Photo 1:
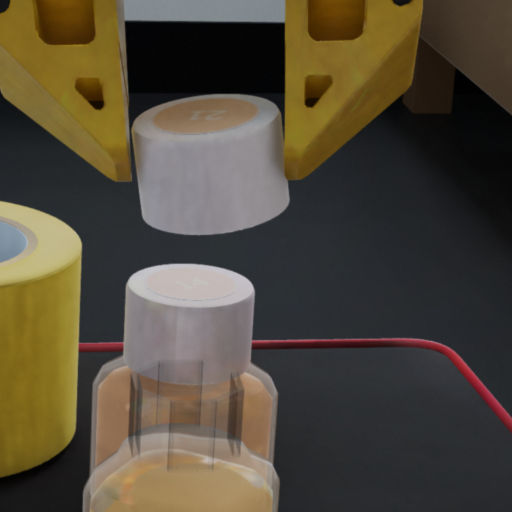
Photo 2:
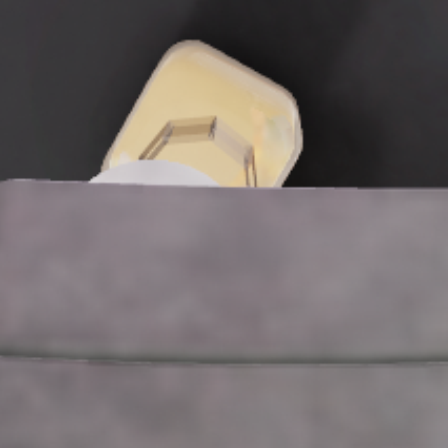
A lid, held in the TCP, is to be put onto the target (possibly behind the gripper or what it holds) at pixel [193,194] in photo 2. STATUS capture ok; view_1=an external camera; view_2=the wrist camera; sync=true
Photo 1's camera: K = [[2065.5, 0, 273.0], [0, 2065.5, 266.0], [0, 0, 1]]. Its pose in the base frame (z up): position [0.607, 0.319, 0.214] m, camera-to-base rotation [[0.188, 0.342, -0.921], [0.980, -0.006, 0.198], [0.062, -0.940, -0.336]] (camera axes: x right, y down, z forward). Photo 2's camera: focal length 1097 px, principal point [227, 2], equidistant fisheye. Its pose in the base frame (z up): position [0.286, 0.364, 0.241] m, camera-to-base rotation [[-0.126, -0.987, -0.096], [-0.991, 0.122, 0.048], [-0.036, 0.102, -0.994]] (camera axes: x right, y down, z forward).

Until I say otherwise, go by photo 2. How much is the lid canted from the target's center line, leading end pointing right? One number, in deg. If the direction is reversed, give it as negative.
-8.2
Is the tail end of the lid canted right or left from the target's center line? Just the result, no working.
Right
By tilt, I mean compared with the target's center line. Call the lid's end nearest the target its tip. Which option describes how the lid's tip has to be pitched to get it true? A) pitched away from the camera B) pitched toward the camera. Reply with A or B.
B
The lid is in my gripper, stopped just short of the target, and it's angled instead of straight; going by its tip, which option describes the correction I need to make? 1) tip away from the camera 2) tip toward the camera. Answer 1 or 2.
2
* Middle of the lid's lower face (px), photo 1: [216, 208]
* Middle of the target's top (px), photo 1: [187, 380]
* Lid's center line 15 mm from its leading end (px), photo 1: [207, 134]
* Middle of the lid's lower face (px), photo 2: [151, 254]
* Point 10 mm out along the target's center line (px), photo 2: [189, 210]
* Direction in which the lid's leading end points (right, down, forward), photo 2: [-0.12, -0.06, 0.99]
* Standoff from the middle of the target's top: 36.4 mm
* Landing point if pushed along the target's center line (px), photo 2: [172, 187]
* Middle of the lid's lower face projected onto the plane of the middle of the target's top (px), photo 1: [206, 383]
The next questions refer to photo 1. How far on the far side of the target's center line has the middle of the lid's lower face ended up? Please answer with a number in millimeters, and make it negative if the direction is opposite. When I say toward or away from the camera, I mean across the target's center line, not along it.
-1.0
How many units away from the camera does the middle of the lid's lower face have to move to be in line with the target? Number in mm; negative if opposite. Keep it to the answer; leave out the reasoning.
+1.0
